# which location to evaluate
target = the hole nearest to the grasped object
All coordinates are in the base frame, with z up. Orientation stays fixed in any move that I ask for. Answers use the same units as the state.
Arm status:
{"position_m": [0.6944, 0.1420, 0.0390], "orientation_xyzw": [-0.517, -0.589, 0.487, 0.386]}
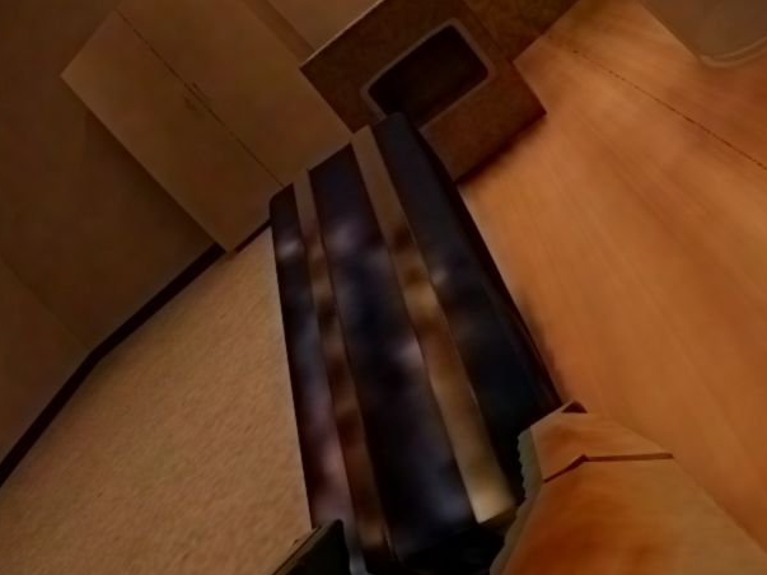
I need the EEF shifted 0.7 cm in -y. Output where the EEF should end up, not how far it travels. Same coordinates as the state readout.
[0.6944, 0.1350, 0.0390]
